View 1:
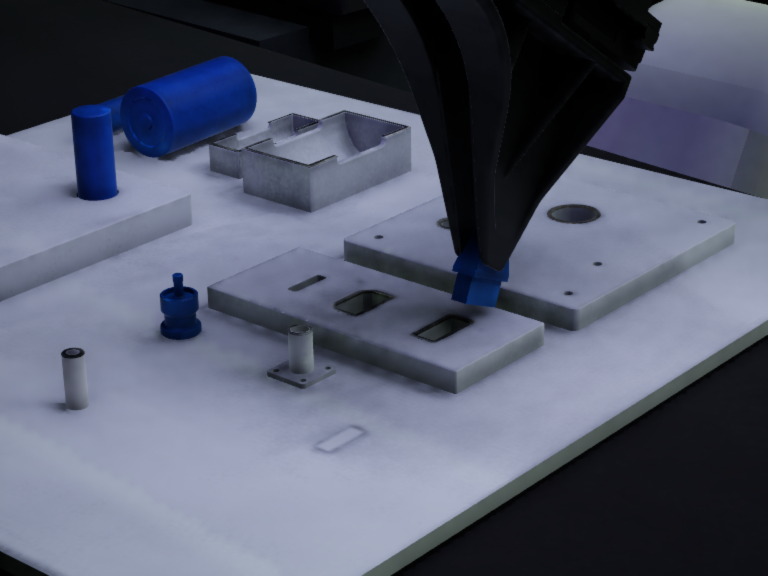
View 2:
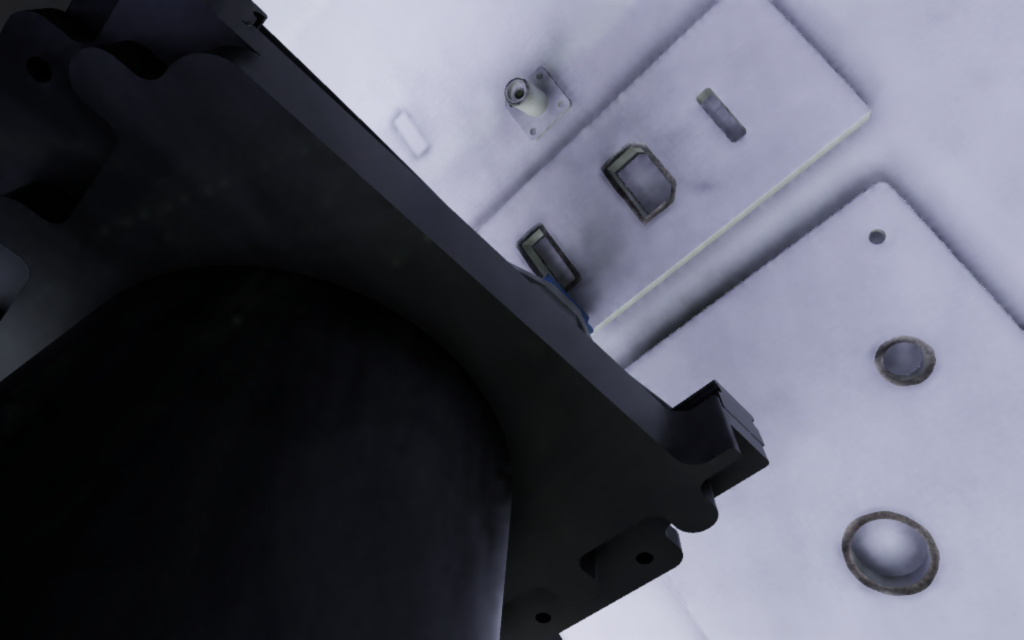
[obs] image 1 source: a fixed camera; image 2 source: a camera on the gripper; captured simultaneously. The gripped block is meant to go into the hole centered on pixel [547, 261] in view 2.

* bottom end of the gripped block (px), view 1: [473, 303]
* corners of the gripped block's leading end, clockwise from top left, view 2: [532, 286], [548, 273], [589, 317], [573, 330]
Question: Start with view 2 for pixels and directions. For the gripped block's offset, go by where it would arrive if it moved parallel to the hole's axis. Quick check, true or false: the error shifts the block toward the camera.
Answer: True
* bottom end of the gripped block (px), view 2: [561, 302]
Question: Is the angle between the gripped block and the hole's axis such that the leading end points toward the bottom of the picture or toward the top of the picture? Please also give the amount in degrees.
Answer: up, 18°
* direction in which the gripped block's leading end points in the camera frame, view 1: [-0.24, 0.97, 0.09]
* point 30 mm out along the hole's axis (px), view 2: [503, 257]
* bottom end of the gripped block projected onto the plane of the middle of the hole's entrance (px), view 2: [567, 301]
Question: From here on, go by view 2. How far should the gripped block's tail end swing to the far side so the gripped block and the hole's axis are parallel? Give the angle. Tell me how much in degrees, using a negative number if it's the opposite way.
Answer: 15
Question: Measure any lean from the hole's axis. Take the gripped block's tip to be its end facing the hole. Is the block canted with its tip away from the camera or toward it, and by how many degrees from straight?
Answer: Tip away from the camera, 15°
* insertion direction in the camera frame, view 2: [0.44, -0.05, 0.90]
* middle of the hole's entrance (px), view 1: [442, 328]
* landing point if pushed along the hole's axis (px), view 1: [473, 316]
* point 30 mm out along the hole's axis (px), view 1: [442, 247]
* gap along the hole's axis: 5.1 mm
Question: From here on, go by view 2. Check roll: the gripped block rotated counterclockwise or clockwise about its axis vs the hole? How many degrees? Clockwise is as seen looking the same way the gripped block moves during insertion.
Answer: 0°
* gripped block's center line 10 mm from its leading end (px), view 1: [480, 275]
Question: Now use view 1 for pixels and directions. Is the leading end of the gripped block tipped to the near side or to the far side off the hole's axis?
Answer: near side
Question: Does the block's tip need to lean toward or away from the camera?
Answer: It needs to lean away from the camera.
